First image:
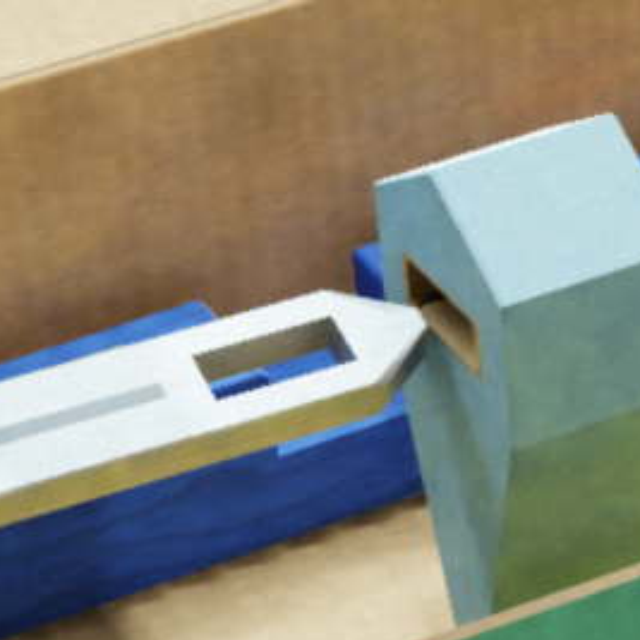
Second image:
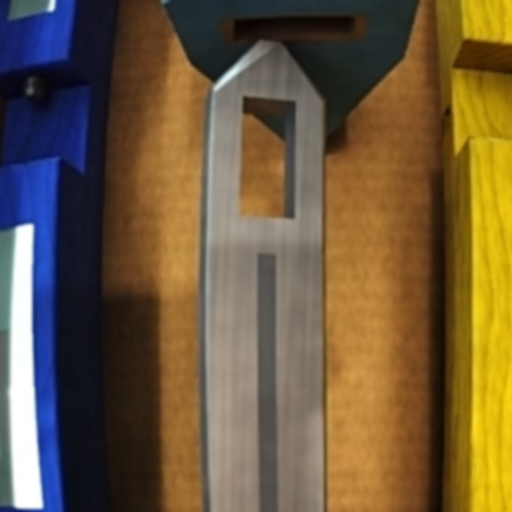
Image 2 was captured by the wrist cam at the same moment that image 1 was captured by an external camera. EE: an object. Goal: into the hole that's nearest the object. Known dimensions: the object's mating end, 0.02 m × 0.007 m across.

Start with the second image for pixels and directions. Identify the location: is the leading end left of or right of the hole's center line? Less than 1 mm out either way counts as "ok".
Left

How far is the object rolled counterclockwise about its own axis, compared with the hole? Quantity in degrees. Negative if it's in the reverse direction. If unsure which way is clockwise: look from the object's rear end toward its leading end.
-18

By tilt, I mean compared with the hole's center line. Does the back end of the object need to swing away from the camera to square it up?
Yes

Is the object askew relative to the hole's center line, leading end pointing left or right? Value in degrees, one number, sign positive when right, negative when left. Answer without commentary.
+1

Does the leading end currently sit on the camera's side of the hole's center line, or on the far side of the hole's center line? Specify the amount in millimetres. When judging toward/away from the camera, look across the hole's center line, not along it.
5.3 mm to the far side

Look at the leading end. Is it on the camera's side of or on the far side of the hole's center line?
Far side
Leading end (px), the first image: (422, 331)
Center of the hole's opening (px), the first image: (441, 314)
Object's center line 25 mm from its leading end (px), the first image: (261, 377)
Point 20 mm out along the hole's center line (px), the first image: (312, 356)
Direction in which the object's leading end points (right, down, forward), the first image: [0.90, -0.27, 0.33]
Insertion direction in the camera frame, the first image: [0.90, -0.31, 0.32]
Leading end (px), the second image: (266, 47)
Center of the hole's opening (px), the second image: (293, 28)
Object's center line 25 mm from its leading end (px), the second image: (263, 172)
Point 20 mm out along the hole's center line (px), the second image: (293, 130)
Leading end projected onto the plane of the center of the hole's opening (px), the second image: (267, 43)
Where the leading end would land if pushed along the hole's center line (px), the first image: (428, 329)
